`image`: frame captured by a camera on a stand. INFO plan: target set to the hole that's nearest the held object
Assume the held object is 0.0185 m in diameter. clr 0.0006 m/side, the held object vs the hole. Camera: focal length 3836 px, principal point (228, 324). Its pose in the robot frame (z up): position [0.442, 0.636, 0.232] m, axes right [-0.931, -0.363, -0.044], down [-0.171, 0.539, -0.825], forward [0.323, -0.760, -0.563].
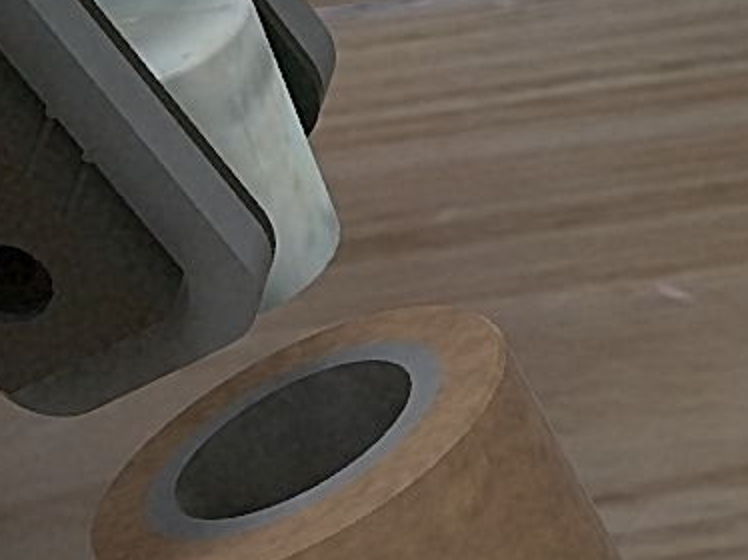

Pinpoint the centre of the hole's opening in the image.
(292, 438)

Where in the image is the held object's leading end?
(215, 259)

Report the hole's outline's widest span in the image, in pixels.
266 px

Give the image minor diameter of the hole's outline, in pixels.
103 px

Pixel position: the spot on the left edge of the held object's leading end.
(96, 306)

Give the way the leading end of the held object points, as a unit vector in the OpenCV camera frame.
[0.27, 0.80, 0.53]

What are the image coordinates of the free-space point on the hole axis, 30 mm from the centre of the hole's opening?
(98, 99)

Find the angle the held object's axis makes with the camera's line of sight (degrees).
59°

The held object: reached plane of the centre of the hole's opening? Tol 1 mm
No

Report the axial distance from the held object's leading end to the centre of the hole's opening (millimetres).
15.3 mm

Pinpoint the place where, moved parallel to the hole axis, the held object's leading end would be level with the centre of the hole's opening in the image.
(312, 429)

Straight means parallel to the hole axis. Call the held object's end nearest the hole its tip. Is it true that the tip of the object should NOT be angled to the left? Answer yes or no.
yes

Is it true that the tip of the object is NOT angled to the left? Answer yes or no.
no

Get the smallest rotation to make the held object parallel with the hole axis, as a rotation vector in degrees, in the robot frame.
[3, 14, -2]

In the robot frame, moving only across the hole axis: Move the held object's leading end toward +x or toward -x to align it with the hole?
+x

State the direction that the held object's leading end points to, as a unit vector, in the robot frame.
[-0.22, -0.07, -0.97]

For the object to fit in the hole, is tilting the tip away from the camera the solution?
No

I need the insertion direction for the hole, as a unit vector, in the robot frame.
[-0.45, 0.00, -0.89]
